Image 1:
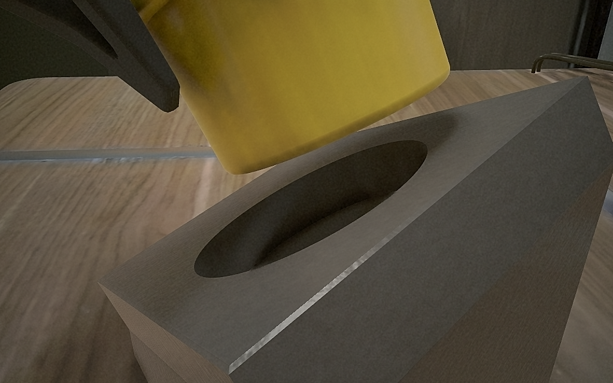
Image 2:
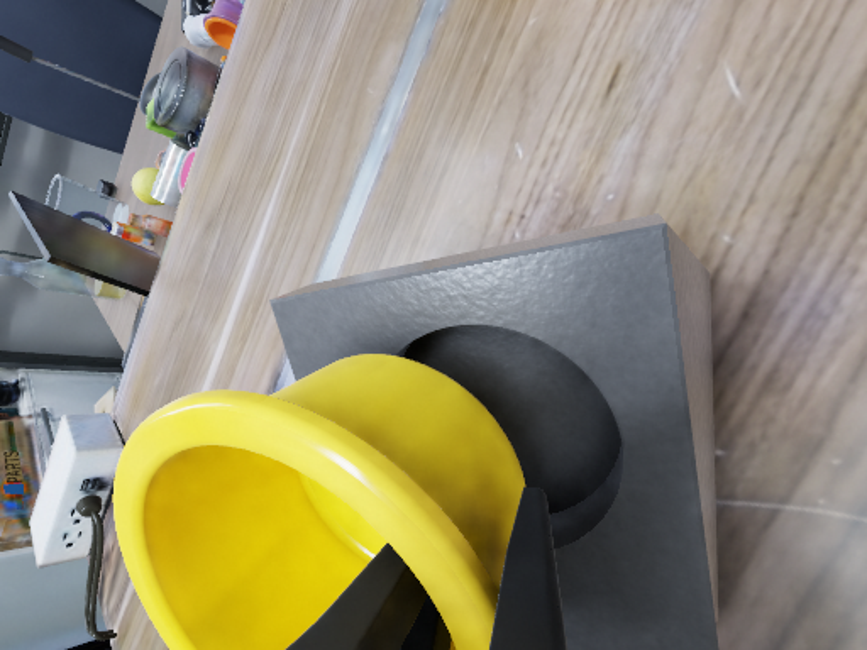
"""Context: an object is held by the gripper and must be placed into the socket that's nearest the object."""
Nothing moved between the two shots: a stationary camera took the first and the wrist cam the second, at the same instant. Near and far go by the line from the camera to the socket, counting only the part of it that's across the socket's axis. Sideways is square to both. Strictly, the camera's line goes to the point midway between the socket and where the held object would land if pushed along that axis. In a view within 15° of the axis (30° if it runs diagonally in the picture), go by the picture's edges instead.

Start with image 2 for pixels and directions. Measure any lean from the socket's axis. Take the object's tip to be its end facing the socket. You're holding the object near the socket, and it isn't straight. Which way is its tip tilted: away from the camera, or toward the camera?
toward
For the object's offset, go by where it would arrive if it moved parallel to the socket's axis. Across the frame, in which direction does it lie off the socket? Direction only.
left
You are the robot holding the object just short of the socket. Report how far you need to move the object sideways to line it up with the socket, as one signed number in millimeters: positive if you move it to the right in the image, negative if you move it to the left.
+15.6 mm
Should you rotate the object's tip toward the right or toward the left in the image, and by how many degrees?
Toward the left, 2.8°
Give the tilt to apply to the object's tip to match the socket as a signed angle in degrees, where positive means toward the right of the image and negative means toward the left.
-2.8°
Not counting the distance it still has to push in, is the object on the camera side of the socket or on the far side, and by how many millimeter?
On the far side, 10.7 mm.
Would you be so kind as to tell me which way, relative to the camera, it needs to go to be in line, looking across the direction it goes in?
Toward the camera
